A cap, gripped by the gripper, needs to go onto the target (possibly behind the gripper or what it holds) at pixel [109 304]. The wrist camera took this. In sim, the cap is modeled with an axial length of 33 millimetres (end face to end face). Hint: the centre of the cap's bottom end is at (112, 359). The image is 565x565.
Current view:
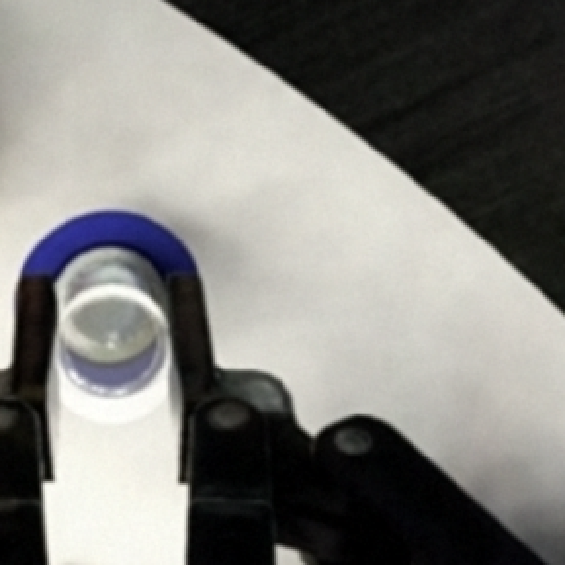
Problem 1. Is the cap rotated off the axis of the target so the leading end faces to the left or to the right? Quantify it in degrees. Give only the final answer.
1 deg right

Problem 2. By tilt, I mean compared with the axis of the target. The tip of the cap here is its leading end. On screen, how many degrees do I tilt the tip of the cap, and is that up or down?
8°, up

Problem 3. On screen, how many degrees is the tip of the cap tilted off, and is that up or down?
8°, down

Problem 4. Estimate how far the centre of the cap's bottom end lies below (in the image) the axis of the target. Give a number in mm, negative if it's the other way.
11.6

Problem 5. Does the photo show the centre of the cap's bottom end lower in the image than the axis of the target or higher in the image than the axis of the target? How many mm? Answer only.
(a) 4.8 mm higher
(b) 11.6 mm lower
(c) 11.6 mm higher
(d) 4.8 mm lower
b

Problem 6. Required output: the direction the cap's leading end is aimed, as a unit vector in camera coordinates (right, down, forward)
[0.06, 0.09, 0.99]

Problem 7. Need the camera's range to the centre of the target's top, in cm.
22.4 cm

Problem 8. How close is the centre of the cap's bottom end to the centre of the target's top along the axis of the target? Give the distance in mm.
Unclear when looking along the axis: probably 0 to 14 mm. A side view would help.

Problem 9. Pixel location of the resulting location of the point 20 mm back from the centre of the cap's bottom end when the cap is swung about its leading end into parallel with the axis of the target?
(113, 364)

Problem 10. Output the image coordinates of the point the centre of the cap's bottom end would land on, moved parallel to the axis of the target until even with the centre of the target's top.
(112, 358)

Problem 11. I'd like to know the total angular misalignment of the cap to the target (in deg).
8
